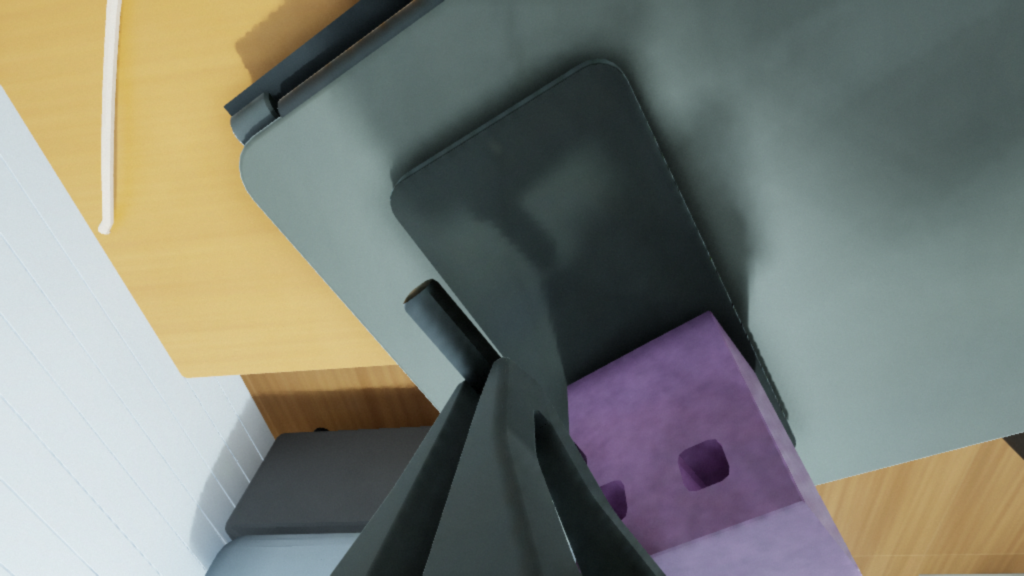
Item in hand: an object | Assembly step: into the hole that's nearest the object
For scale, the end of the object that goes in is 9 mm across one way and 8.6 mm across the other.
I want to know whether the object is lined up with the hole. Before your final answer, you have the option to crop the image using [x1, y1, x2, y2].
[540, 440, 660, 560]
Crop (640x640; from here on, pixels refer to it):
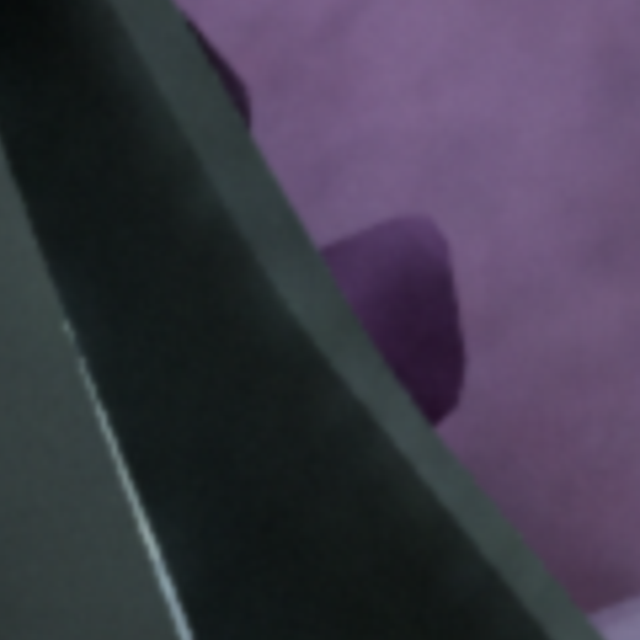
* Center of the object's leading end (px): (185, 176)
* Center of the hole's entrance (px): (354, 344)
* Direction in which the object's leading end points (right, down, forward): [0.61, 0.76, 0.23]

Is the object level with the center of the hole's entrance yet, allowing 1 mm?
No
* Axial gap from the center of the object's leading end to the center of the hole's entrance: 14 mm
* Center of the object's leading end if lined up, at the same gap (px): (185, 186)
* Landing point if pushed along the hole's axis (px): (354, 334)

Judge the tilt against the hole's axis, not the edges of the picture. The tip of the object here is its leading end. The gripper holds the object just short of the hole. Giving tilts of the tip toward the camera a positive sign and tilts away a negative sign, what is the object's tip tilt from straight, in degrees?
+8°

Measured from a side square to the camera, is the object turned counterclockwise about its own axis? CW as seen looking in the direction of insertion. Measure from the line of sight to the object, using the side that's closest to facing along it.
No

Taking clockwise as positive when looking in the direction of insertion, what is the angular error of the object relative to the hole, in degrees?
-4°

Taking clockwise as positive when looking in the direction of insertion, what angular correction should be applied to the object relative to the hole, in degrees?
4°

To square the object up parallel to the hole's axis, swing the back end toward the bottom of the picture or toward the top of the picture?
Down
